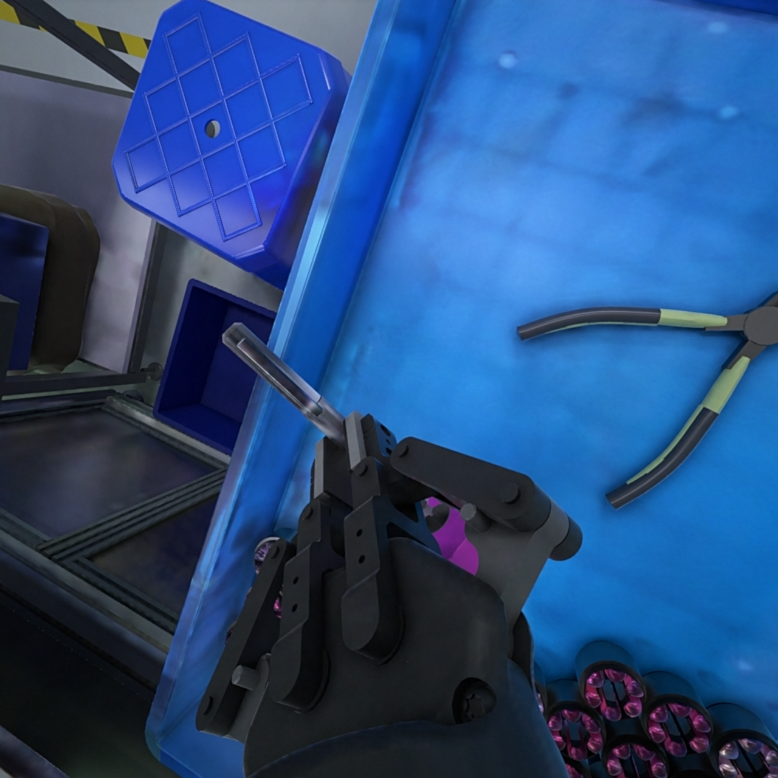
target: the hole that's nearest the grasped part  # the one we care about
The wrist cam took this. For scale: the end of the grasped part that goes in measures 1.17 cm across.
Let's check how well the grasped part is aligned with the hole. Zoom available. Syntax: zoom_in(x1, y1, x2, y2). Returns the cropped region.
zoom_in(400, 470, 500, 570)
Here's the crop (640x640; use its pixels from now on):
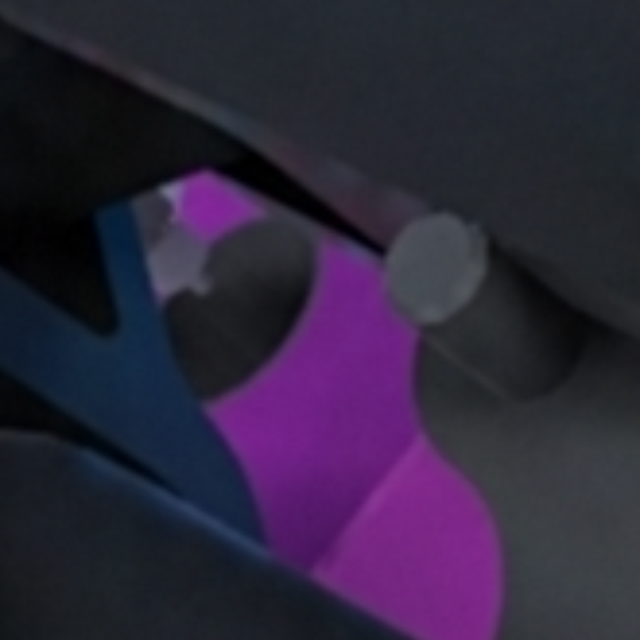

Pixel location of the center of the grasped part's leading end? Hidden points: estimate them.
(209, 289)

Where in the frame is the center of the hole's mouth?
(230, 309)

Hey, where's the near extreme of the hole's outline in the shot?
(276, 352)

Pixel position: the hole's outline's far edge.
(187, 269)

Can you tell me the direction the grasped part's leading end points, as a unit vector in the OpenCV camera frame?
[0.68, 0.67, 0.30]

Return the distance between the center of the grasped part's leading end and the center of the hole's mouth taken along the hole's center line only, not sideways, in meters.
0.0038

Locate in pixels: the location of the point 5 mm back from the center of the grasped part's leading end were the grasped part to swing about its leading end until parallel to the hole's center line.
(167, 251)

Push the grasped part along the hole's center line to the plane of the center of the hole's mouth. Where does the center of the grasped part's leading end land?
(241, 319)

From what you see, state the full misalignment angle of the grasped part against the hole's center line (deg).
1
